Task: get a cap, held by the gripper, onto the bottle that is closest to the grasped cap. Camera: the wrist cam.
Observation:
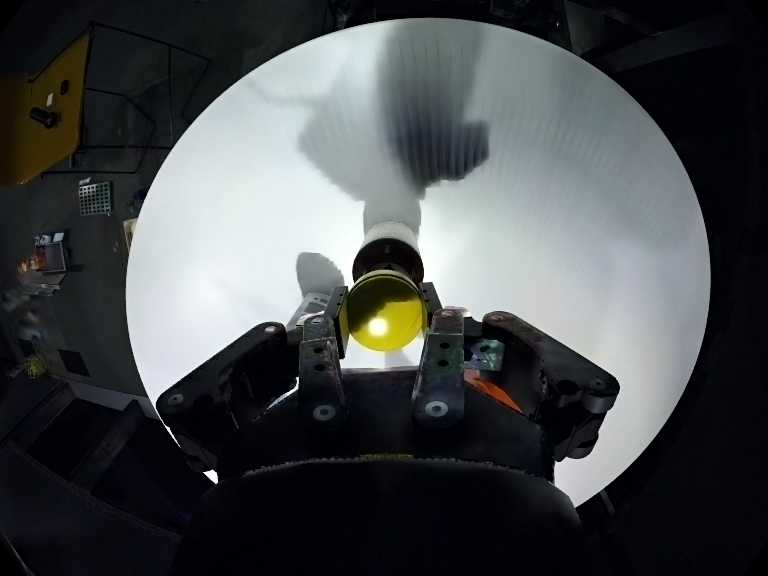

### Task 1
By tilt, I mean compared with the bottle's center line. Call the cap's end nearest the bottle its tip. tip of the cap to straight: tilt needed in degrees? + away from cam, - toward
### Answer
-5.4°

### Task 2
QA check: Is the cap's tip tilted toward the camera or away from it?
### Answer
The tip is tilted 5.4° away from the camera.

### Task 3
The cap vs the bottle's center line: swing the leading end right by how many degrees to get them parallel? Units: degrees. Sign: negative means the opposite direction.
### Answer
2.3

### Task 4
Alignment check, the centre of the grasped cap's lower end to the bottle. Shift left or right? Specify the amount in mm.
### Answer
Right, 0.4 mm

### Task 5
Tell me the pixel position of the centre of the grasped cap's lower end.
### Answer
(384, 306)

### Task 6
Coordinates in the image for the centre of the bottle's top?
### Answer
(386, 287)

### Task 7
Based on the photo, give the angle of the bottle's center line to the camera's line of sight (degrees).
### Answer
21.1 deg

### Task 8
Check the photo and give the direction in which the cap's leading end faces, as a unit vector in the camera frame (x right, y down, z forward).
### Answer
[-0.01, -0.28, 0.96]

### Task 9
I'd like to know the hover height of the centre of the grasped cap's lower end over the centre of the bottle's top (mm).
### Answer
28.6 mm

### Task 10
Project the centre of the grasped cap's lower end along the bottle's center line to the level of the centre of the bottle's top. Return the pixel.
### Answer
(386, 286)
